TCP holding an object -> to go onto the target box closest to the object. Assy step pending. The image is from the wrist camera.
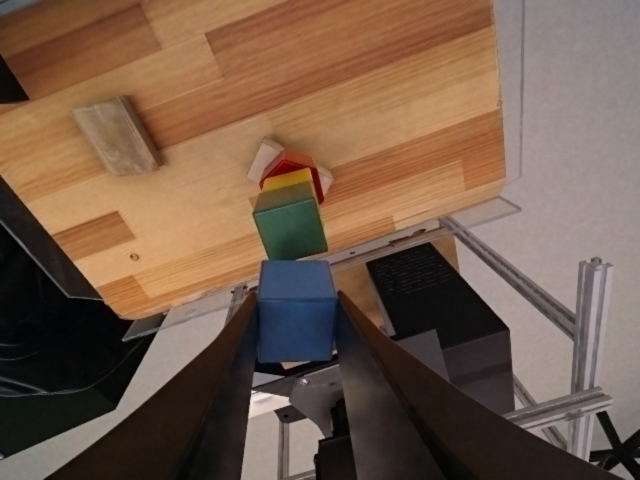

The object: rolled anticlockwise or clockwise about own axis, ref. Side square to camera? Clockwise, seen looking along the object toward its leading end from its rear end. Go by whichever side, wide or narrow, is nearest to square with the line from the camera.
Clockwise
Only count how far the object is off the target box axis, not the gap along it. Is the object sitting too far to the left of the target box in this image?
No
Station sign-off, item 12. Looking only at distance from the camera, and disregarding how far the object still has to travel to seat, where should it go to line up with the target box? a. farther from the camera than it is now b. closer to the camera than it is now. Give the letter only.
b
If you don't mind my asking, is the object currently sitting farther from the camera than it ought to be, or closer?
farther
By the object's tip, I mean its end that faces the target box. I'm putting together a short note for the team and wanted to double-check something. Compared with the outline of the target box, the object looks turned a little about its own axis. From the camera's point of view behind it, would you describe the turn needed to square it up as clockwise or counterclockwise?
Counterclockwise
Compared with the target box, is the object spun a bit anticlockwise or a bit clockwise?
clockwise
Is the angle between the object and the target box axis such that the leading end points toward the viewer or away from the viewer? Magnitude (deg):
1 deg toward
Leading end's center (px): (294, 288)
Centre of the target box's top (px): (291, 233)
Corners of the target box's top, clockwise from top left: (251, 213), (314, 197), (328, 252), (270, 266)
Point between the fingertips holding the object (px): (293, 297)
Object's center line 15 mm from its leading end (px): (295, 310)
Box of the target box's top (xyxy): [251, 197, 328, 266]
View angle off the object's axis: 36 deg
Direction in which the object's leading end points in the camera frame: [-0.10, -0.45, 0.89]
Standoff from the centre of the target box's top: 1.58 cm
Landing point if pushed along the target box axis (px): (294, 270)
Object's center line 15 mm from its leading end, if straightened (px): (295, 310)
